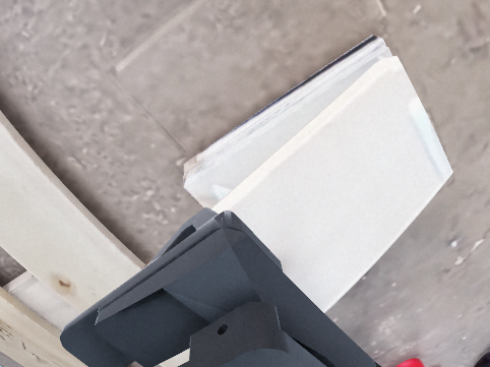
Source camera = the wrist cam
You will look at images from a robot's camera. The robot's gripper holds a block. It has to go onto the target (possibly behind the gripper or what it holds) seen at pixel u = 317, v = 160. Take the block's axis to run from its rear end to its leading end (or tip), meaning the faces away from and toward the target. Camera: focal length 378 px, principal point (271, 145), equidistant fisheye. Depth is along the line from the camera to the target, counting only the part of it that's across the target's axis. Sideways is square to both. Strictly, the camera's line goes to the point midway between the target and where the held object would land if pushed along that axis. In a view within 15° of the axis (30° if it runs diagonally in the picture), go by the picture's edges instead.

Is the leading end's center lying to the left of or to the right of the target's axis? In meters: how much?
left, 0.017 m

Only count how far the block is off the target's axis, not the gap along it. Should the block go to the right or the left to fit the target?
It should go to the right.

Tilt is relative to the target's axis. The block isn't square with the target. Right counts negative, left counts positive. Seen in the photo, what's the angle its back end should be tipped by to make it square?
18°

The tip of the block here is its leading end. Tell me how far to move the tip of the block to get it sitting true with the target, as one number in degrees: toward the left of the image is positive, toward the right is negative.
-18°

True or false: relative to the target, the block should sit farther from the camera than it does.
True

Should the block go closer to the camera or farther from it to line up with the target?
Farther

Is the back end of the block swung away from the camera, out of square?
No

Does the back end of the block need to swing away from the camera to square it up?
Yes

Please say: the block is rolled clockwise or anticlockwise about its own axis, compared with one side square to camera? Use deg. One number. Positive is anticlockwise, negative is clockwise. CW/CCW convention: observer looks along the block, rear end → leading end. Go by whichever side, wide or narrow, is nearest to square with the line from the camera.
-22
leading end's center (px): (315, 214)
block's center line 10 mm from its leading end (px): (325, 219)
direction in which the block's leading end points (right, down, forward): [-0.37, -0.08, 0.92]
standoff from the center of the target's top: 0.059 m
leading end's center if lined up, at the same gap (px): (355, 213)
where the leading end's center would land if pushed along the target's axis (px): (283, 159)
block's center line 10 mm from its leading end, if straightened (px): (322, 226)
